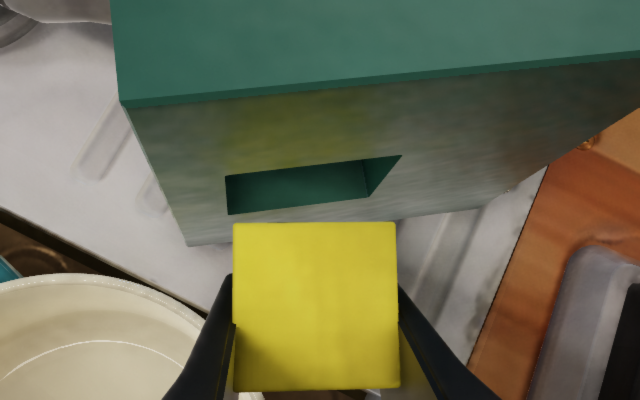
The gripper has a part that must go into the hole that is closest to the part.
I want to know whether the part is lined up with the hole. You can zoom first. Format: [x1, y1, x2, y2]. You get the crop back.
[100, 30, 470, 400]
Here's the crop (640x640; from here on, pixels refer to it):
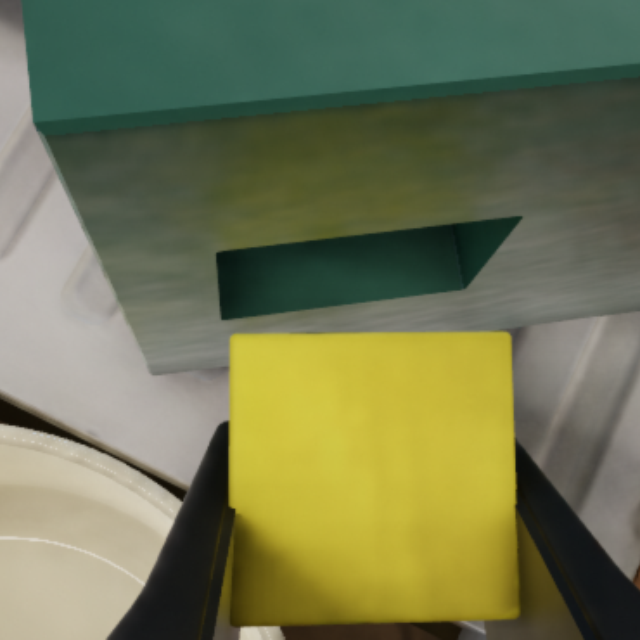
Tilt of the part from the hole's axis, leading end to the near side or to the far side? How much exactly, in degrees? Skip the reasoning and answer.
4° to the near side
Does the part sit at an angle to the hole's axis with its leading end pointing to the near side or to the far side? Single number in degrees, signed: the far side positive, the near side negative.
-4
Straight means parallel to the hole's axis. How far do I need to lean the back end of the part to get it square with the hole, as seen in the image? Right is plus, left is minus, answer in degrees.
8°
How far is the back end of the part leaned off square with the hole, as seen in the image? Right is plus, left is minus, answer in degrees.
-8°
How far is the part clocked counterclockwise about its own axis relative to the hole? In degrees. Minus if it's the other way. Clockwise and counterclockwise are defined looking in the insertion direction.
3
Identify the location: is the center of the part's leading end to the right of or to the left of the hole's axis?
left
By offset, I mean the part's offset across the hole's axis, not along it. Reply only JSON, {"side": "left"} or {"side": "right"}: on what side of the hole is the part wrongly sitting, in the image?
{"side": "left"}
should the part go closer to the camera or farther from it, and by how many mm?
closer to the camera, 10 mm
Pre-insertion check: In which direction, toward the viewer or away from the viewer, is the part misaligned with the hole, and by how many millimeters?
Away from the viewer, 10 mm
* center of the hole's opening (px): (357, 273)
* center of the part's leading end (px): (363, 345)
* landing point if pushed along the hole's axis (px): (355, 294)
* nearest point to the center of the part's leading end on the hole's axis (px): (366, 328)
